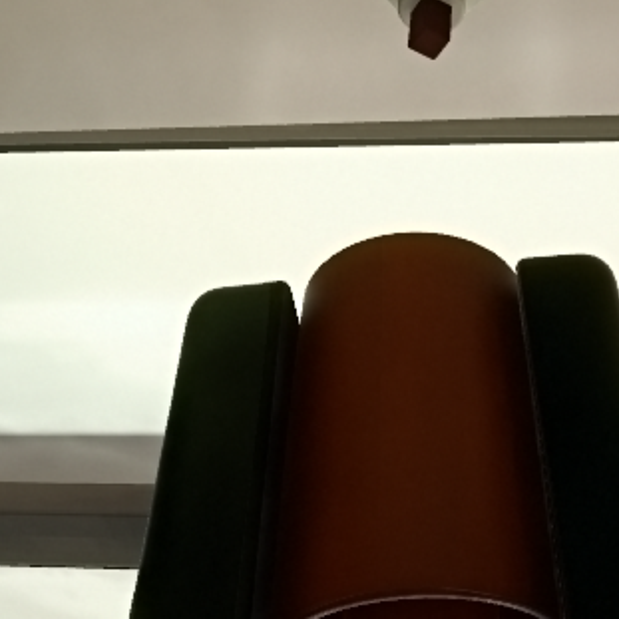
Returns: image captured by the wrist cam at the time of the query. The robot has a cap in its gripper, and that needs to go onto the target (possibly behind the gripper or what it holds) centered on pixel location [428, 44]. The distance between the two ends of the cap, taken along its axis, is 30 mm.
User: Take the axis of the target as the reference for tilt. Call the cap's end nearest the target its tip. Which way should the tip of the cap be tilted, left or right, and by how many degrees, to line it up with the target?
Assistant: Right, 5 degrees
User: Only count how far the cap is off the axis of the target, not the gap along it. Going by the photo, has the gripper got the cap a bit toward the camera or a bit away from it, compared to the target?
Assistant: A bit away from the camera, 2.7 mm.
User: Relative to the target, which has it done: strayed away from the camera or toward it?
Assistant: away
